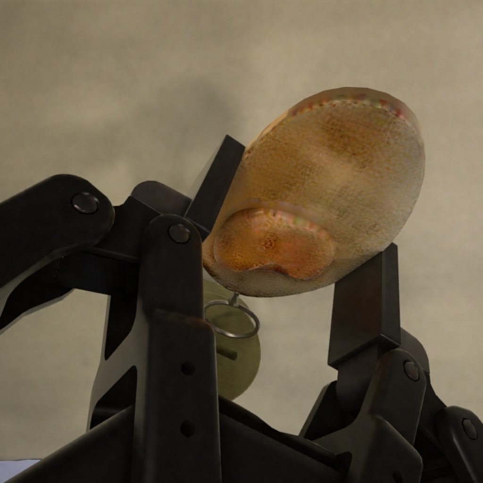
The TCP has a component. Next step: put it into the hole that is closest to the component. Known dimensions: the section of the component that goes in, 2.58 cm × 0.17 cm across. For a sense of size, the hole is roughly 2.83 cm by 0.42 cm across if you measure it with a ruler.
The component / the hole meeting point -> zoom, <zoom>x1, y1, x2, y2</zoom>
<zoom>130, 190, 340, 400</zoom>
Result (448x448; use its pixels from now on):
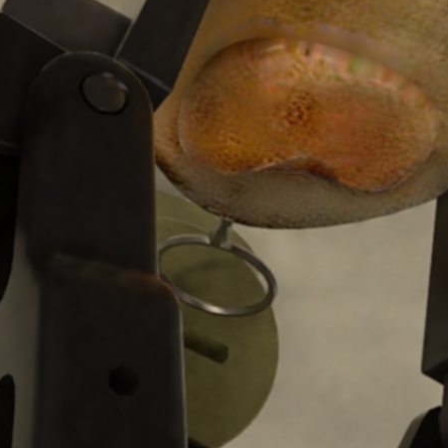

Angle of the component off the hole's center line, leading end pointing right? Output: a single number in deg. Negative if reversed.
-3

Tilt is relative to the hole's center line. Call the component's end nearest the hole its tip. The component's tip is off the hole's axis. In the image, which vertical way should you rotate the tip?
Up

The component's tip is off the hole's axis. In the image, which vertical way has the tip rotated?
Down

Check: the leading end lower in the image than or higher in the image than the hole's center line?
Higher

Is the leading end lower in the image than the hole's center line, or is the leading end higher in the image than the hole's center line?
Higher
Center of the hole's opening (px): [166, 328]
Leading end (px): [188, 303]
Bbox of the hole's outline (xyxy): [99, 290, 231, 366]
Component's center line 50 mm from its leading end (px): [301, 186]
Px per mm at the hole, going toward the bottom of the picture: 4.7
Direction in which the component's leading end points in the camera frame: [-0.42, 0.54, 0.73]
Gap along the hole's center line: 1.6 mm
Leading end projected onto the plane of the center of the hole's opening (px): [186, 305]
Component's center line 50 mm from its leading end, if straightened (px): [288, 195]
